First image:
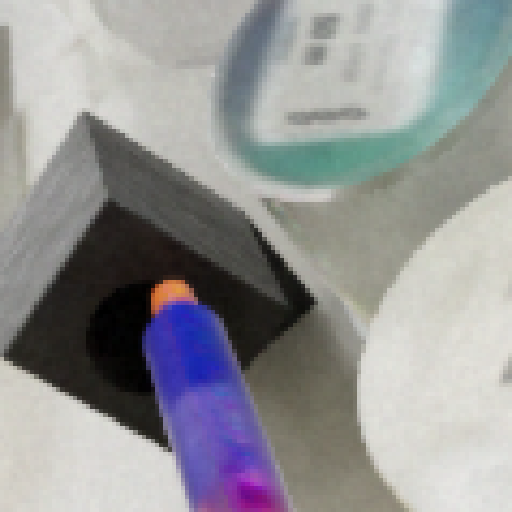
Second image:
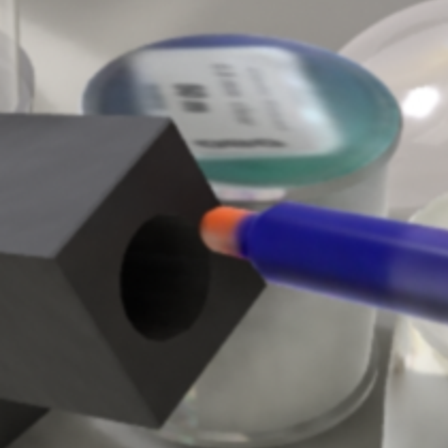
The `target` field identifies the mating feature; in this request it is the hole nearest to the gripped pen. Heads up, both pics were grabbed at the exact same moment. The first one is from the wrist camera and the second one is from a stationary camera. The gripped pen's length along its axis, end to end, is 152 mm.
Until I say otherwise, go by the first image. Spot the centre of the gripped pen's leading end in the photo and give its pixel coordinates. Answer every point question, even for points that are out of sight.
(170, 294)
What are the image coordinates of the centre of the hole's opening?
(146, 338)
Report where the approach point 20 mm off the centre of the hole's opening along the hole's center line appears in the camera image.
(164, 404)
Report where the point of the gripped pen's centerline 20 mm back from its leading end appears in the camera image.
(197, 371)
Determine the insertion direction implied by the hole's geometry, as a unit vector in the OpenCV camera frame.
[-0.13, -0.48, 0.87]
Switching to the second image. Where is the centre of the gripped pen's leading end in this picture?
(210, 227)
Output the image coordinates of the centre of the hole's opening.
(166, 277)
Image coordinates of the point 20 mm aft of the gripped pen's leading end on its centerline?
(336, 253)
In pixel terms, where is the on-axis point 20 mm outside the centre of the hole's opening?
(289, 291)
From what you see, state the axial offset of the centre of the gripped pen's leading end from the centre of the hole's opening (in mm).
3
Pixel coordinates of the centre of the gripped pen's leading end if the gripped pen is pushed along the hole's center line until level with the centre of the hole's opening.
(193, 225)
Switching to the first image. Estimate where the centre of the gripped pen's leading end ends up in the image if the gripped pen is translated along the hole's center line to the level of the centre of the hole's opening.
(167, 286)
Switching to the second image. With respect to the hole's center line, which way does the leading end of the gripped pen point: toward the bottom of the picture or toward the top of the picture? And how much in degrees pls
5° up
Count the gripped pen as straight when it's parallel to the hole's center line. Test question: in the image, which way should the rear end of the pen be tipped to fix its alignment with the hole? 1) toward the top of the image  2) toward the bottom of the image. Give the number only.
1
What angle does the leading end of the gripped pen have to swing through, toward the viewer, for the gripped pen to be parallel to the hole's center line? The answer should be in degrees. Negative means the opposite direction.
-1
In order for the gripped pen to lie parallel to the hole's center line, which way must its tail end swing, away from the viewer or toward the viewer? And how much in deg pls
1° toward
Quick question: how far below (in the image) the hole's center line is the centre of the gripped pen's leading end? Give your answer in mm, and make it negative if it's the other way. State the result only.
-7
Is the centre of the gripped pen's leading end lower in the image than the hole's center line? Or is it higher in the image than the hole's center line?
higher
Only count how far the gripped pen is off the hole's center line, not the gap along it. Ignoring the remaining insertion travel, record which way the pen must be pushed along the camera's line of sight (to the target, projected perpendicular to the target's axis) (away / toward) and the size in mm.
Toward, 4 mm
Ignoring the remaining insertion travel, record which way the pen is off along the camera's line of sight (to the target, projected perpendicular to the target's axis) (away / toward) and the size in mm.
Away, 4 mm
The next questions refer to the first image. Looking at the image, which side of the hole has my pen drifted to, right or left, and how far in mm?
Right, 5 mm
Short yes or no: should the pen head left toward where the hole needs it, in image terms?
Yes
